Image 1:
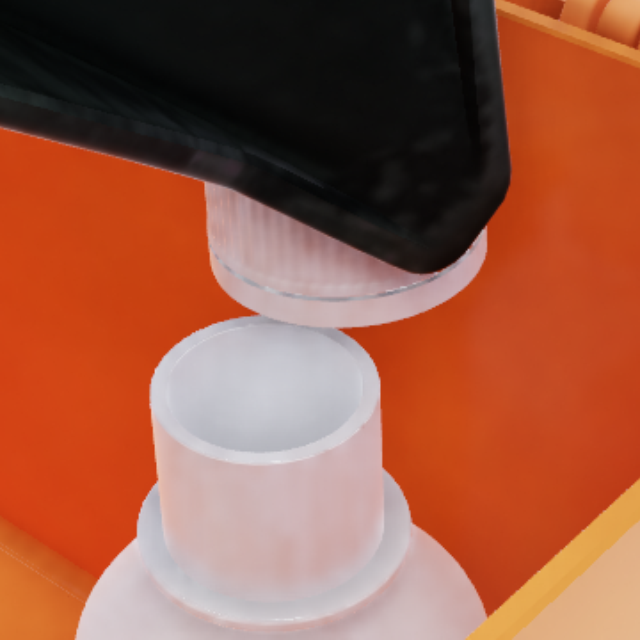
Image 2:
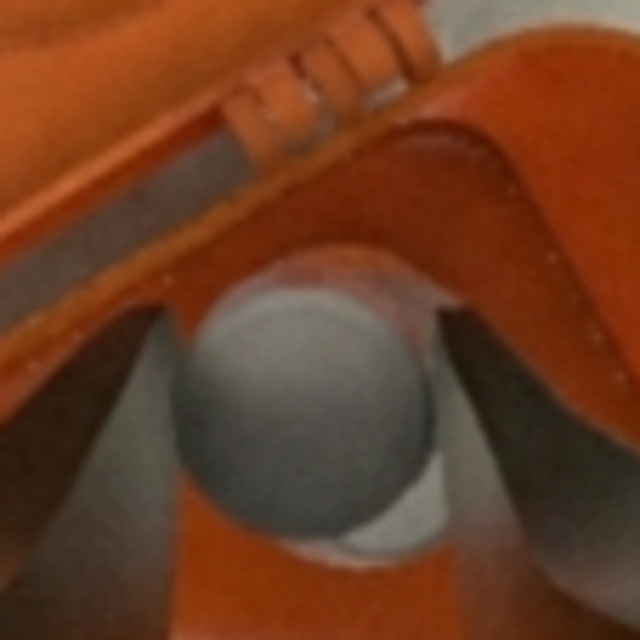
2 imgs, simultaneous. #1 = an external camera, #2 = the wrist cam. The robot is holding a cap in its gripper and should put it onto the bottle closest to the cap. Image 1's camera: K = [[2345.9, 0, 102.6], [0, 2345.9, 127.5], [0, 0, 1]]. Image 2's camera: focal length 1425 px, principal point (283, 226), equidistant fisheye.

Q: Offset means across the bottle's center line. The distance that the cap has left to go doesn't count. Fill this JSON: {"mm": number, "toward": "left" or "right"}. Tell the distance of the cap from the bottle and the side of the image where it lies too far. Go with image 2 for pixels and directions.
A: {"mm": 9.9, "toward": "left"}
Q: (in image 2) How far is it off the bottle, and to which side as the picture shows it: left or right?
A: 9.9 mm to the left
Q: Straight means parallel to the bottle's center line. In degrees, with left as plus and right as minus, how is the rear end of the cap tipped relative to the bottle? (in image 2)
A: +4°
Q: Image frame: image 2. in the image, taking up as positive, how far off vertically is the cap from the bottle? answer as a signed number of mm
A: +12.3 mm
